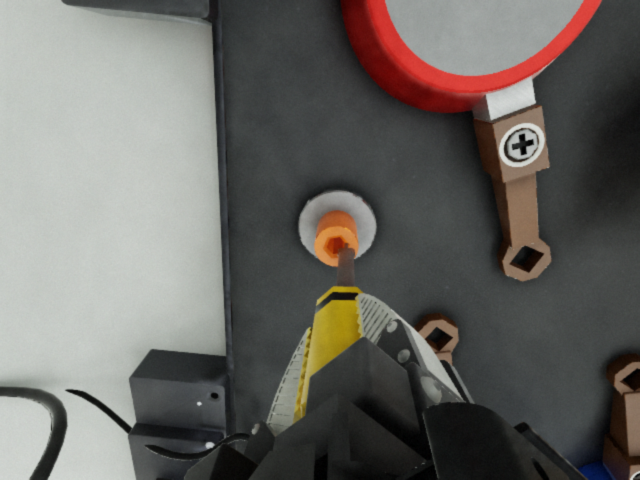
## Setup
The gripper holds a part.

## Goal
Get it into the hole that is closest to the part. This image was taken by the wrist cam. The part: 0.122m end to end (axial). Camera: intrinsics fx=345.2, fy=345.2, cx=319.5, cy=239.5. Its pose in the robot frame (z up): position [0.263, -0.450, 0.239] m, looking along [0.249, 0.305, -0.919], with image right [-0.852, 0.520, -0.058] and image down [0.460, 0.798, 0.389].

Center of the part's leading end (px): [346, 249]
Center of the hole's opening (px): [336, 247]
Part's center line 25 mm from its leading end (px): [345, 267]
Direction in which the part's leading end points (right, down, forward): [0.08, -0.39, 0.92]
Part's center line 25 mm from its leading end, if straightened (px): [346, 268]
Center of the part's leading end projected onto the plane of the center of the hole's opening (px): [346, 244]
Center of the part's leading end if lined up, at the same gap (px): [336, 251]

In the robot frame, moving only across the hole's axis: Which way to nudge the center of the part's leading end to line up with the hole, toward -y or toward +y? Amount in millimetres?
2 mm -y

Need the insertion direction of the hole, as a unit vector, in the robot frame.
[0.00, 0.00, -1.00]

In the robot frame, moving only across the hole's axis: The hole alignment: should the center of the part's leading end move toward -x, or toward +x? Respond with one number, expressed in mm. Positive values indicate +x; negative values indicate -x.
6

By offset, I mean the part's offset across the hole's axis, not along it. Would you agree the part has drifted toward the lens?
Yes

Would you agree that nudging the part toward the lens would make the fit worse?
Yes

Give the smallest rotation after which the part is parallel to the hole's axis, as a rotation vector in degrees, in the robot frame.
[-1, -1, 0]
